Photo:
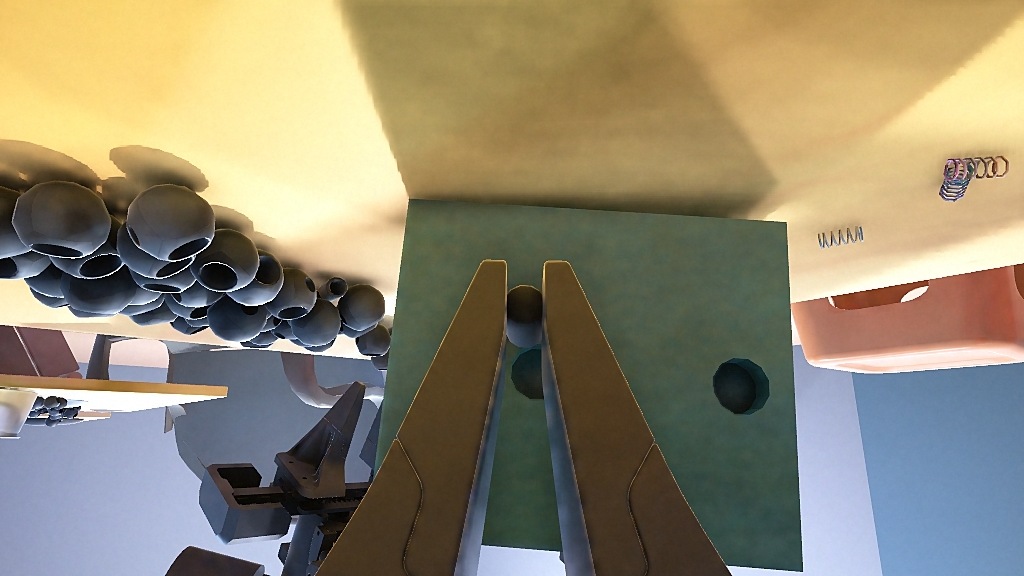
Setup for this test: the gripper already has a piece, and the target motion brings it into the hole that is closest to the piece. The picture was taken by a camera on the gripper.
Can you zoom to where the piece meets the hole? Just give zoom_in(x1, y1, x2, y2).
zoom_in(450, 290, 600, 440)
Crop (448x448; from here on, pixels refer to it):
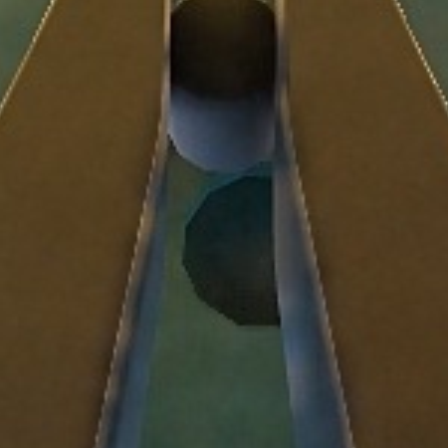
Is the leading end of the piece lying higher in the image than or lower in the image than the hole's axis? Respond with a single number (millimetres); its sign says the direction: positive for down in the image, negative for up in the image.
-5
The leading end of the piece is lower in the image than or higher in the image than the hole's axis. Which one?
higher
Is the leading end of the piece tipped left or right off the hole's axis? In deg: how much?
right, 1.0°
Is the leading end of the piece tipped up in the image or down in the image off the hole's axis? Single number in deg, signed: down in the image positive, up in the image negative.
11.4
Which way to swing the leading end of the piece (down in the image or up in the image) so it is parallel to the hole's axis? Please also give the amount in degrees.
up, 11.4°
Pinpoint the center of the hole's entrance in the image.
x=263, y=242
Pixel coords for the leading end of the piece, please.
x=225, y=120
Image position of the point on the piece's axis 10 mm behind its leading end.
x=222, y=58
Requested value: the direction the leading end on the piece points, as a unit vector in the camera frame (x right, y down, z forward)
[0.04, 0.44, 0.90]
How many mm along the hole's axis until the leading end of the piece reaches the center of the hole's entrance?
Hard to tell from nearly end-on: roughly 15 to 29 mm. A look from the side would help.
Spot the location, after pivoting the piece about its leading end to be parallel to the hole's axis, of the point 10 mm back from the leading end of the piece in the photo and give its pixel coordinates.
x=225, y=90
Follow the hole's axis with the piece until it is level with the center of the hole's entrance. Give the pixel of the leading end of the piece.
x=223, y=173
